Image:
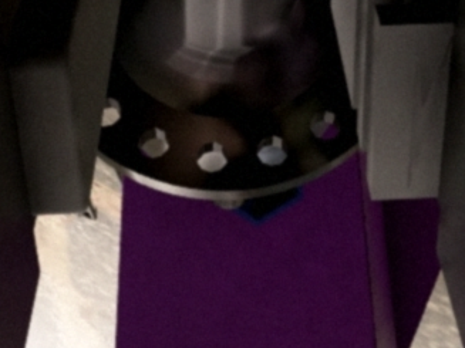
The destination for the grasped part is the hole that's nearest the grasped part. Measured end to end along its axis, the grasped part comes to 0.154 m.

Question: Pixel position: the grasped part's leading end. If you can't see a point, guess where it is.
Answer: [229, 187]
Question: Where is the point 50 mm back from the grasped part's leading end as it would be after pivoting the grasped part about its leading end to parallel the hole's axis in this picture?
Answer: [117, 75]
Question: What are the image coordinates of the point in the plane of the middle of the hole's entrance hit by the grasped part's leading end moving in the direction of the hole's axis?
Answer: [243, 201]
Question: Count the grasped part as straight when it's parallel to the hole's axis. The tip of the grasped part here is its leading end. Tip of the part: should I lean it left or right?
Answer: Right.
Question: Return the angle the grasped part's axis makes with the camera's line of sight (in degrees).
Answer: 21°
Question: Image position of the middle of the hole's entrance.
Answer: [259, 173]
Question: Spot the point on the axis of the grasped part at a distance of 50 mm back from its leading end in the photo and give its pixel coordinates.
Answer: [226, 29]
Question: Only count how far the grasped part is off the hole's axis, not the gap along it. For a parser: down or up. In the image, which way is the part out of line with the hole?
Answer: down
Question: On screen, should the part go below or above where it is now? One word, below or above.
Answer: above
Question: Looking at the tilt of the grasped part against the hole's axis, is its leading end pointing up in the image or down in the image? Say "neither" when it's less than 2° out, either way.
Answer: down
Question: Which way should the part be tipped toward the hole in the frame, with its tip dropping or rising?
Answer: rising
